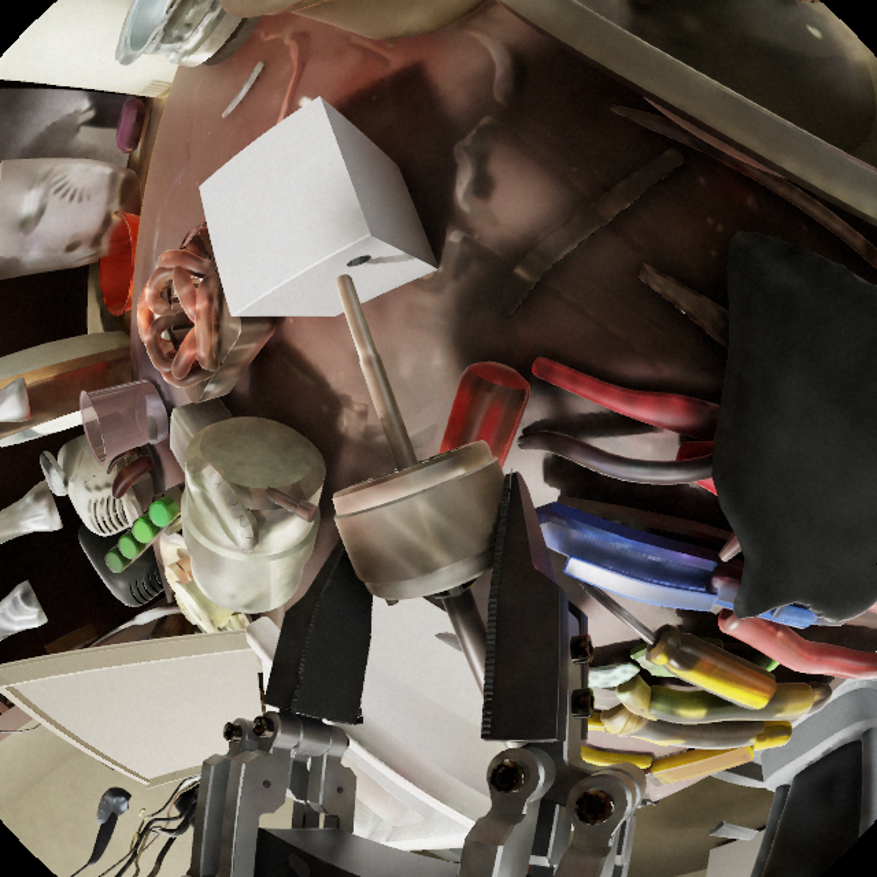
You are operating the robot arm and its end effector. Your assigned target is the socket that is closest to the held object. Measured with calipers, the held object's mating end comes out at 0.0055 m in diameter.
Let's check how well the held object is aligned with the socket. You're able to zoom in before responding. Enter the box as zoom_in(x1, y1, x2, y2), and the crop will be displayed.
zoom_in(260, 230, 410, 380)
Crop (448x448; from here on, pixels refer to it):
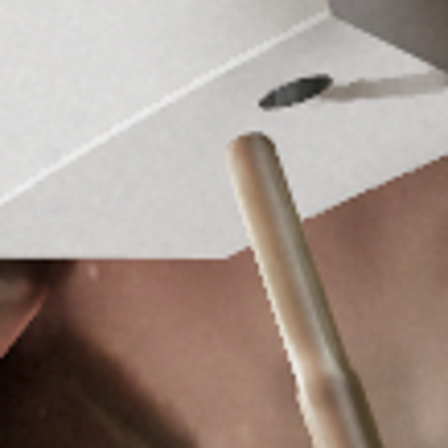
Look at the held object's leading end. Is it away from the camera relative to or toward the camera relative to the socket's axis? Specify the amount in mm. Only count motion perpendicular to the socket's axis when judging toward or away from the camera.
toward, 4 mm
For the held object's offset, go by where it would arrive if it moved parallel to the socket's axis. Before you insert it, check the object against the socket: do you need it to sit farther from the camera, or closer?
Farther
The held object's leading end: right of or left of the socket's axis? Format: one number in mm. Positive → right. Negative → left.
-6
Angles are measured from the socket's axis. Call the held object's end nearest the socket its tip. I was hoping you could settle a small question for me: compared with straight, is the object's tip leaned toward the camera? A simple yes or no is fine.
No
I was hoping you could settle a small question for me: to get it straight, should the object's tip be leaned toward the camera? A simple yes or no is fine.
Yes
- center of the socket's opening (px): (295, 92)
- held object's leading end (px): (247, 143)
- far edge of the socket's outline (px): (298, 103)
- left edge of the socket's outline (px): (258, 105)
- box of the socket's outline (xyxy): [258, 75, 332, 109]
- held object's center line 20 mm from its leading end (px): (311, 336)
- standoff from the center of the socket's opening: 4 mm
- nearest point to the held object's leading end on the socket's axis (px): (309, 131)
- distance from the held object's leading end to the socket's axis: 7 mm
